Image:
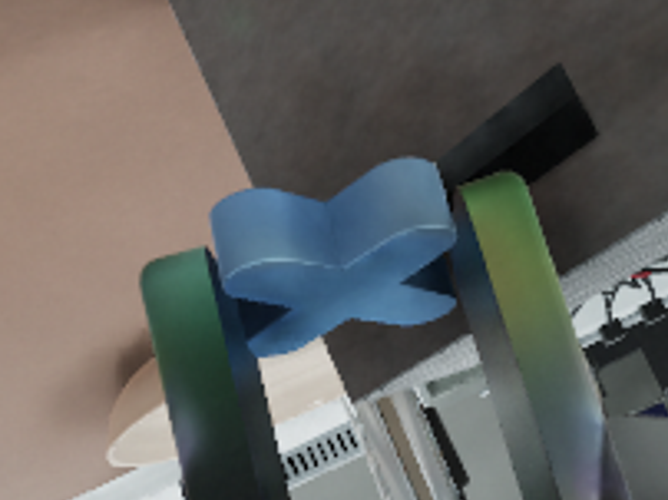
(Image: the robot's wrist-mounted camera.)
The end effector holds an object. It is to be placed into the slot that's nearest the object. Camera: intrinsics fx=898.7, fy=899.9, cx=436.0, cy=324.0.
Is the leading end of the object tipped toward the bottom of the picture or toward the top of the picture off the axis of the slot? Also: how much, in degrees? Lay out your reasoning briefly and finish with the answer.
Leading end at [437, 284]
30 mm back along its center line: [219, 246]
If it were straight, that would be at [238, 324]
The difference has a component of 79.3 px toward the top of the picture
At about 10.86 px/mm, that's 79.3 / 10.86 = 7.3 mm
Its back end leans asin(7.3 / 30) = 14° that way, so its leading end points toward the bottom of the picture
So: down, 14°

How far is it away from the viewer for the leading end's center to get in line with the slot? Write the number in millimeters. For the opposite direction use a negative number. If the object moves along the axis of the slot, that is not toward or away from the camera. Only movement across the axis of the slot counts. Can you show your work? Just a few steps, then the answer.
Leading end at [437, 284], slot at [486, 168]
Gap along the axis ≈ 9.5 mm
Pushed straight in, it lands at [484, 275]
Its miss has a component of 14.9 px away from the viewer
Scale that way ≈ 6.62 px/mm
Offset = 14.9 / 6.62 = 2.3 mm
So: -2.3

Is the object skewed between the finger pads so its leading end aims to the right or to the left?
right

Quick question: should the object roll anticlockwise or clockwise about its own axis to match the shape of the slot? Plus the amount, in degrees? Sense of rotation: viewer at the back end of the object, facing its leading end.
anticlockwise, 1°

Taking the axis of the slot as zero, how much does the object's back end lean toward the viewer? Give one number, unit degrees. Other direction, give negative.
-4

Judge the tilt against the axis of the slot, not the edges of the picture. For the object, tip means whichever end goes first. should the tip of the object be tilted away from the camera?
yes

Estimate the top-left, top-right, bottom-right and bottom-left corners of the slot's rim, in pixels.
[392, 195], [560, 61], [599, 135], [424, 260]

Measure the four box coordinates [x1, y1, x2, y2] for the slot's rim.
[392, 61, 599, 260]

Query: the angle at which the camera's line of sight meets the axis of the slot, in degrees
34°

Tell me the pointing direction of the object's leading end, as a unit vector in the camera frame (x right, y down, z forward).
[0.68, 0.09, 0.73]
